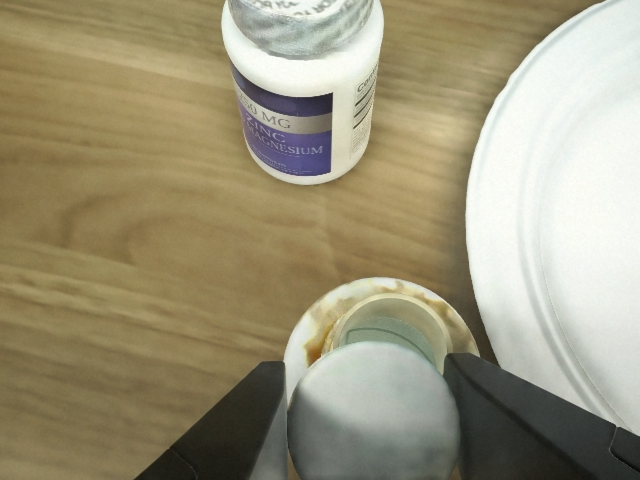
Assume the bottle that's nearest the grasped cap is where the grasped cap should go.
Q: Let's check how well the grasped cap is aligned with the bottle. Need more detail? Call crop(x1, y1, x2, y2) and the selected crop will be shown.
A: crop(80, 120, 440, 480)
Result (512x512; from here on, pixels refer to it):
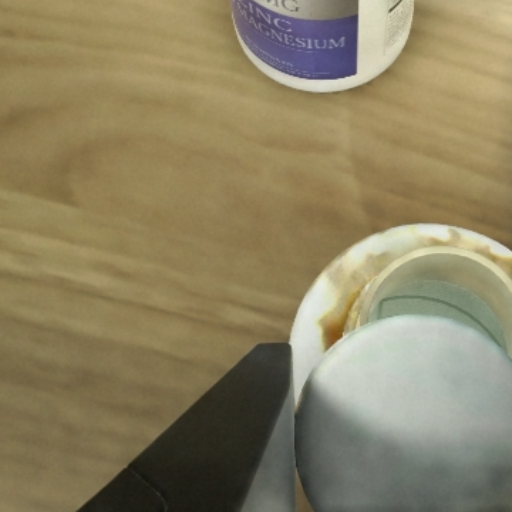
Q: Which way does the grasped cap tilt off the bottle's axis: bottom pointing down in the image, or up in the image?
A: up
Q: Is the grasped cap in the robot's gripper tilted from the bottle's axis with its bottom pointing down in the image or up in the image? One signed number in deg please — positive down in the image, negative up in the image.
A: -10
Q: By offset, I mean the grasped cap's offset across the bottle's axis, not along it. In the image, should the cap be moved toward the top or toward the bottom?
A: Top
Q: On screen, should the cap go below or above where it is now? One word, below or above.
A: above
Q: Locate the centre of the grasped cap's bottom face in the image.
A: (409, 434)
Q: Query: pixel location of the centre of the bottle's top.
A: (444, 327)
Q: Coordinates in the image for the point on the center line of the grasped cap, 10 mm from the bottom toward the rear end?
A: (418, 440)
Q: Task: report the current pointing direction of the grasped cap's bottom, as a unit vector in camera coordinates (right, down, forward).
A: [-0.02, 0.21, 0.98]
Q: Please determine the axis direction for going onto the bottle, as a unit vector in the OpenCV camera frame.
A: [0.01, 0.38, 0.93]
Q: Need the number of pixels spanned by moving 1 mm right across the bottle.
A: 8.0
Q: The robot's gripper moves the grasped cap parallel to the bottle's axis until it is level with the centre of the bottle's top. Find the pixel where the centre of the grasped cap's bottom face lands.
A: (407, 437)
